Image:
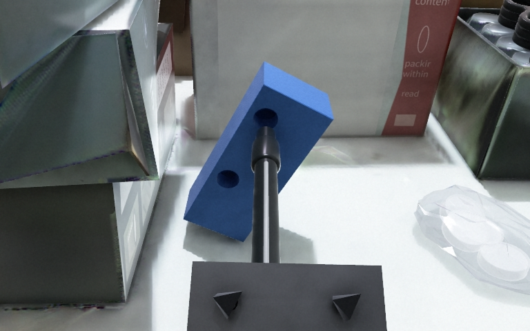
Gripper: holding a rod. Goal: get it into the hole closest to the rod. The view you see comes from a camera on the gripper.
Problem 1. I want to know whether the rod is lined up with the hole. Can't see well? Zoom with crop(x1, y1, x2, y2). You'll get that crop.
crop(210, 80, 310, 180)
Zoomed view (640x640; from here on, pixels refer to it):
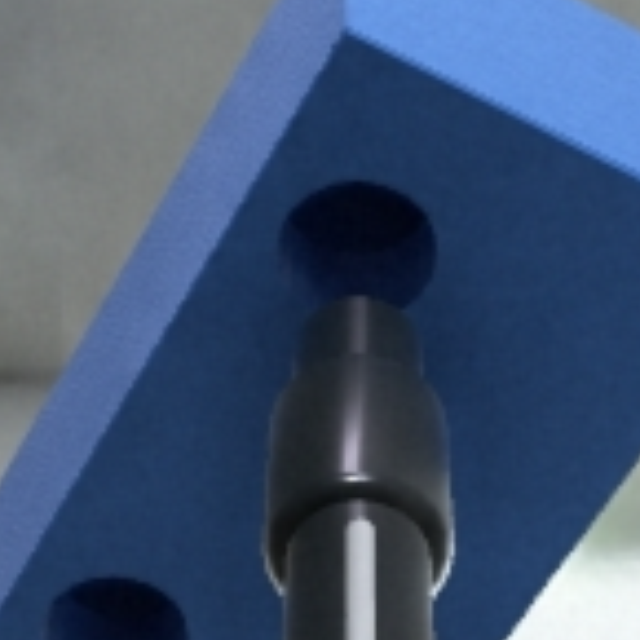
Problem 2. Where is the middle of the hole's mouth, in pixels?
(356, 252)
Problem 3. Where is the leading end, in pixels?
(358, 346)
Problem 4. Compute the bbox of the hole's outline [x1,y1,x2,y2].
[277, 182, 436, 321]
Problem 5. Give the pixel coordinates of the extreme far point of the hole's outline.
(356, 322)
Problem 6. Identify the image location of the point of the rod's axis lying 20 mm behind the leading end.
(358, 447)
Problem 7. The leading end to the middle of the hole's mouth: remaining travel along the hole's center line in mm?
8.5 mm
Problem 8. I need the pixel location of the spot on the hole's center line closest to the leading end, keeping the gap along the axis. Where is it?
(356, 293)
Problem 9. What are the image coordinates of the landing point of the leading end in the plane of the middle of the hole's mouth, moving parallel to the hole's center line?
(358, 304)
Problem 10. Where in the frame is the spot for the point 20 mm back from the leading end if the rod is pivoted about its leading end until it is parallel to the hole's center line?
(358, 452)
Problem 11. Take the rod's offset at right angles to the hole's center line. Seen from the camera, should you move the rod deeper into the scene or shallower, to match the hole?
Shallower
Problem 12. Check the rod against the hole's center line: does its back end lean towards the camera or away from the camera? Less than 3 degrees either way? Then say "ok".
ok
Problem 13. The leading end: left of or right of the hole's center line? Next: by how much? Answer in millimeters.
0.2 mm right
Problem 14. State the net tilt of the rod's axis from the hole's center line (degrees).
2
